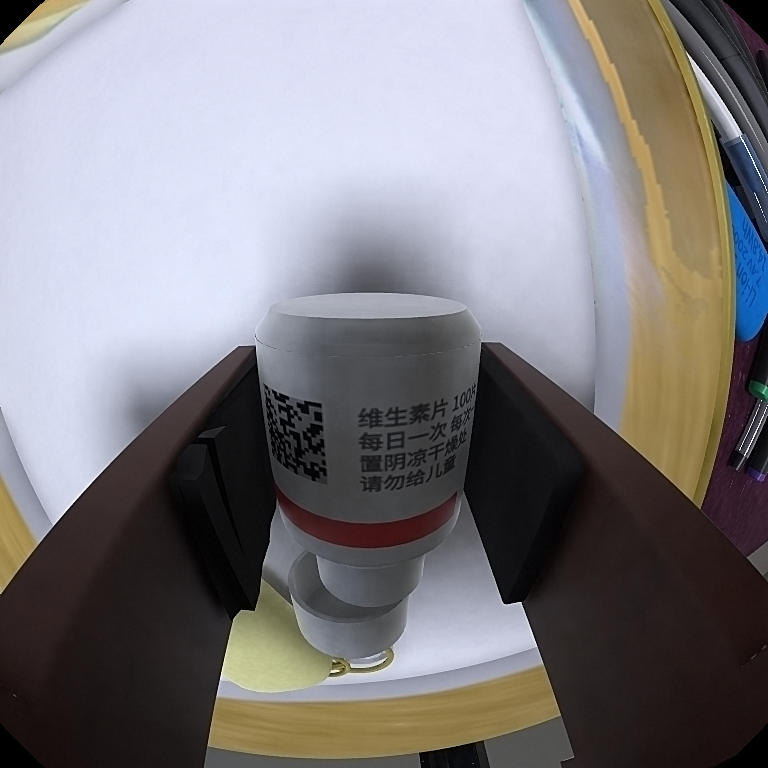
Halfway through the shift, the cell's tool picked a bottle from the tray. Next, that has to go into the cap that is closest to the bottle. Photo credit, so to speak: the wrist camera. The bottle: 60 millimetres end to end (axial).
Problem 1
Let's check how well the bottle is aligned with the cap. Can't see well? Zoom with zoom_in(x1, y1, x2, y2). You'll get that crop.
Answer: zoom_in(190, 170, 650, 630)
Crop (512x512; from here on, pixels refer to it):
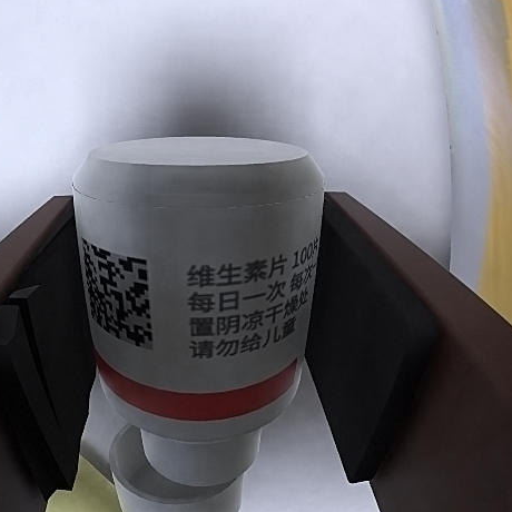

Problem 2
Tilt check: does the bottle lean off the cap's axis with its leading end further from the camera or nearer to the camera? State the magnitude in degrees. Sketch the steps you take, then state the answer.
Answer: Leading end at (201, 439)
50 mm back along its center line: (198, 212)
If it were straight, that would be at (198, 206)
The difference has a component of 5.0 px nearer to the camera
At about 1.4 px/mm, that's 5.0 / 1.4 = 3.6 mm
Its rear end leans asin(3.6 / 50) = 4° that way, so its leading end points further from the camera
So: further, 4°

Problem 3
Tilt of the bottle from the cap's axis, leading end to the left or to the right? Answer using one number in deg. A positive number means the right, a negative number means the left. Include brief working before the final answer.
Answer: Leading end at (201, 439)
50 mm back along its center line: (198, 212)
If it were straight, that would be at (198, 206)
The difference has a component of 0.5 px to the left
At about 6.48 px/mm, that's 0.5 / 6.48 = 0.1 mm
Its rear end leans asin(0.1 / 50) = 0° that way
So: 0

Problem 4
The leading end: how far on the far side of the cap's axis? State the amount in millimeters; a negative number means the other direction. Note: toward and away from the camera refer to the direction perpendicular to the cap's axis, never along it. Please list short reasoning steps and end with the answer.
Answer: Leading end at (201, 439), cap at (176, 451)
Gap along the axis ≈ 4.6 mm
Pushed straight in, it lands at (201, 453)
Its miss has a component of 3.8 px nearer to the camera
Scale that way ≈ 3.18 px/mm
Offset = 3.8 / 3.18 = 1.2 mm
So: -1.2

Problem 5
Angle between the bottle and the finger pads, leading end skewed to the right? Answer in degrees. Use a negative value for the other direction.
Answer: 0

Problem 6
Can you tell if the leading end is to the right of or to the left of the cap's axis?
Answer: right

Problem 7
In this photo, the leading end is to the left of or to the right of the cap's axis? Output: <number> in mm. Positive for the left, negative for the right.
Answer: -5.5

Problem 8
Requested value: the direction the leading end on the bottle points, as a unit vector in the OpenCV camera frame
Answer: [-0.01, 0.94, 0.35]

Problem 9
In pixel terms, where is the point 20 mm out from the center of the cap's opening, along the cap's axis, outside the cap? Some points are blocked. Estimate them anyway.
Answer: (171, 382)

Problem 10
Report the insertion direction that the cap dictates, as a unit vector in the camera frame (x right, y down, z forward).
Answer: [-0.01, 0.96, 0.28]

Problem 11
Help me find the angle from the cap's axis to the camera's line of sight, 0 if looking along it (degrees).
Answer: 43°
